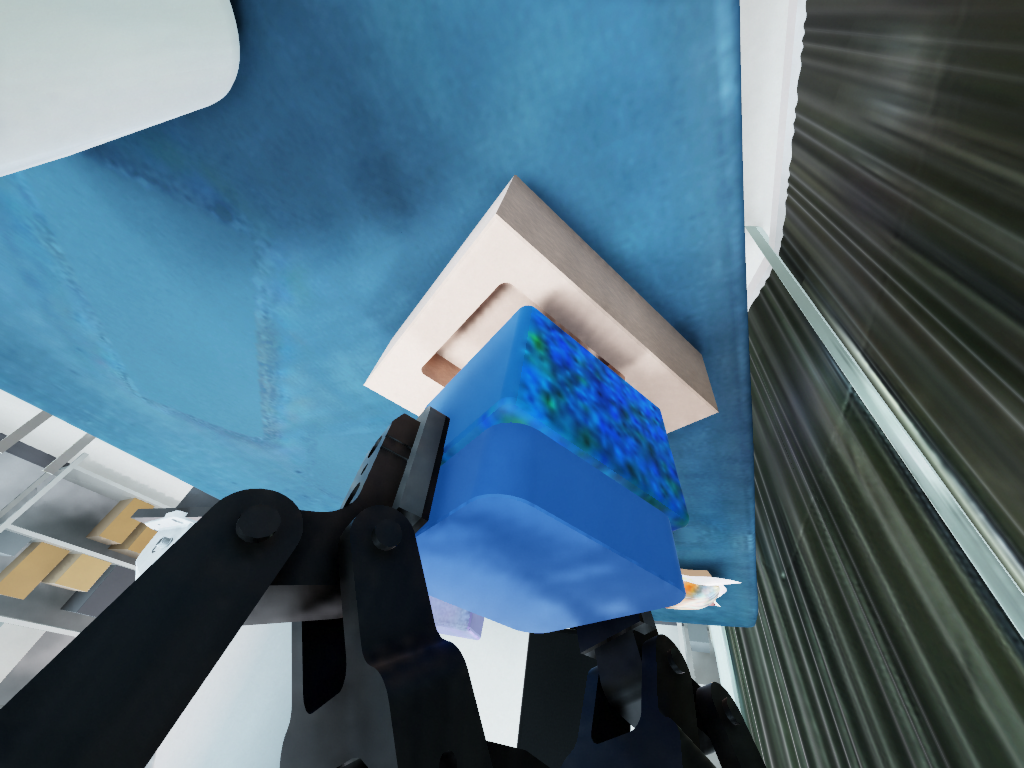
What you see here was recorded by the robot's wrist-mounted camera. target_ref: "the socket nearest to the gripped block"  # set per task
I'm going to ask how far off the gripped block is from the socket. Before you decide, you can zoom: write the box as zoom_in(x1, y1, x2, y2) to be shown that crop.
zoom_in(350, 130, 880, 660)
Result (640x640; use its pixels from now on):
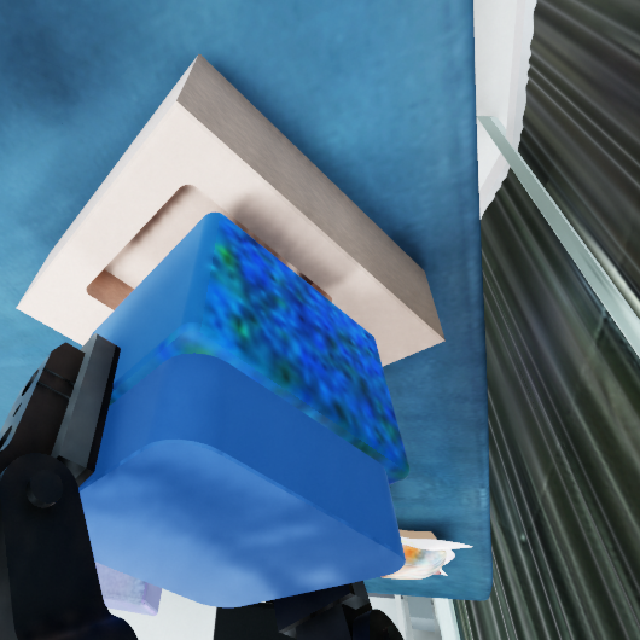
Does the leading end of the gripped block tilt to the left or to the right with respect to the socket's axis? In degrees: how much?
2 degrees left
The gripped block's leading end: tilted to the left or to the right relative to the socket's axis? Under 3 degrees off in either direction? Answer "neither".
neither
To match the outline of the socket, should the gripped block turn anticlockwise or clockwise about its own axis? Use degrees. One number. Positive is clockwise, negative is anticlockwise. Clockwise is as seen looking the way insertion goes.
1
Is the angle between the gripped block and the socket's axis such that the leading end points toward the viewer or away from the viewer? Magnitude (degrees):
6 degrees away
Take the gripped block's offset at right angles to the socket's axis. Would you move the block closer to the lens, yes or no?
No
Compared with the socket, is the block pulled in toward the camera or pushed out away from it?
Pulled in
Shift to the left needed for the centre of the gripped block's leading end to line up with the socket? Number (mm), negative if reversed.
10.1
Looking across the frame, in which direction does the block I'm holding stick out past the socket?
To the right.
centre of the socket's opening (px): (202, 296)
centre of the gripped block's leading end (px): (225, 339)
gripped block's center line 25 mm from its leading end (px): (218, 404)
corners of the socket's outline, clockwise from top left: (187, 179), (336, 301), (212, 371), (82, 291)
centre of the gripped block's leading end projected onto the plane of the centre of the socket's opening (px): (233, 289)
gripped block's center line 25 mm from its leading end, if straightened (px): (214, 410)
